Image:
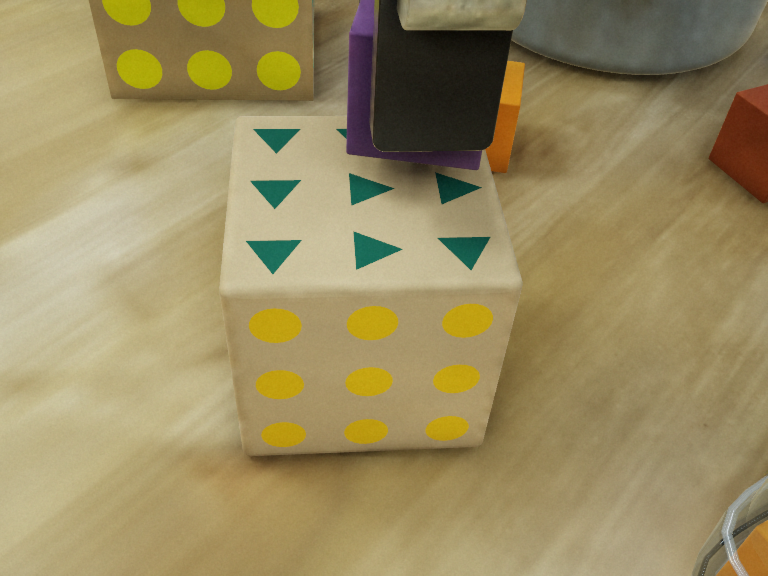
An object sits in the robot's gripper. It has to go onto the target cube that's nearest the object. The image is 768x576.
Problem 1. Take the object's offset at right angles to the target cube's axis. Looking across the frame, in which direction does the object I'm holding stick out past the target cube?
To the right.
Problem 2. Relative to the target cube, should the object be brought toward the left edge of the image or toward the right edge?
It should be brought toward the left edge.
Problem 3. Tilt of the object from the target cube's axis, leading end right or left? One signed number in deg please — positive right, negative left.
0
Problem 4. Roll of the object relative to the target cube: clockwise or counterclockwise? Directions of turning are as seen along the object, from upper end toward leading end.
clockwise
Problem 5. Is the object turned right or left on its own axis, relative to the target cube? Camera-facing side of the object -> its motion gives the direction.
left
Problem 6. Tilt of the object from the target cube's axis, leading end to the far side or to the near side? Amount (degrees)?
1° to the near side
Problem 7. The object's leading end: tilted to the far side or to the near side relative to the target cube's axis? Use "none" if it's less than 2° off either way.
none
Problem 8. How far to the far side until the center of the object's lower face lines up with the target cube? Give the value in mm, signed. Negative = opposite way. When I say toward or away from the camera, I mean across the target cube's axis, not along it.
-12.0
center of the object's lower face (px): (418, 126)
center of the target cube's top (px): (365, 188)
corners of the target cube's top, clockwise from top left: (235, 112), (476, 112), (525, 282), (218, 289)
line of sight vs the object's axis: 56°
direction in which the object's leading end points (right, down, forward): [-0.05, 0.70, 0.71]
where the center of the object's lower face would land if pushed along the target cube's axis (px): (415, 155)
